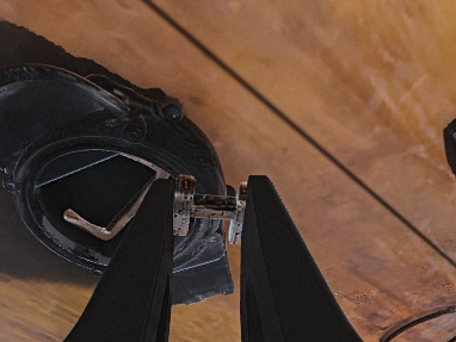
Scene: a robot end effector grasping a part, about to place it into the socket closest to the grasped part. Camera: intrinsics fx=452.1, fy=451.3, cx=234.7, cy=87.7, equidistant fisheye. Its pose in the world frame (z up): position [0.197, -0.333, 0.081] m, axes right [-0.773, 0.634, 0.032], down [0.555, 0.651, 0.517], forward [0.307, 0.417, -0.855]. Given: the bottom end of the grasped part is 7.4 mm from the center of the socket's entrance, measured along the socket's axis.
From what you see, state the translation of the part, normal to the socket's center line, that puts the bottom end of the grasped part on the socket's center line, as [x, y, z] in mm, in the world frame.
[23.9, -5.2, 0.0]

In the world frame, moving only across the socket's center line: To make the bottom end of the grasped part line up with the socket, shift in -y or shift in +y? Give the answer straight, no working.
-y

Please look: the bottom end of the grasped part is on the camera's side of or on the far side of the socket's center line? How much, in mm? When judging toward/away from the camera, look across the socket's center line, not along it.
15.3 mm to the camera's side

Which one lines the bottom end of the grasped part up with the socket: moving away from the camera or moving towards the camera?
Away

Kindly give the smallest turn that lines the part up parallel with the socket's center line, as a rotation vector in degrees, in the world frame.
[0, 0, 0]

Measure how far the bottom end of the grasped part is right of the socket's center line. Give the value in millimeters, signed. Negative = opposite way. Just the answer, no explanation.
19.1

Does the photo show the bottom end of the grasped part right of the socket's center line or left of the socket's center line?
Right

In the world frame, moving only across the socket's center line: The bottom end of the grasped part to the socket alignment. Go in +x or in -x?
+x

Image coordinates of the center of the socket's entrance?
(111, 215)

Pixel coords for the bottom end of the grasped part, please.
(212, 204)

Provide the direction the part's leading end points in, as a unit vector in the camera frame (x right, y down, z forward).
[-0.03, -0.52, 0.85]

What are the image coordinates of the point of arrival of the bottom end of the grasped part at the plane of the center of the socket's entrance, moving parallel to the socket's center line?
(212, 177)

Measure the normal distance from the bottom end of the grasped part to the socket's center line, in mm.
24.5
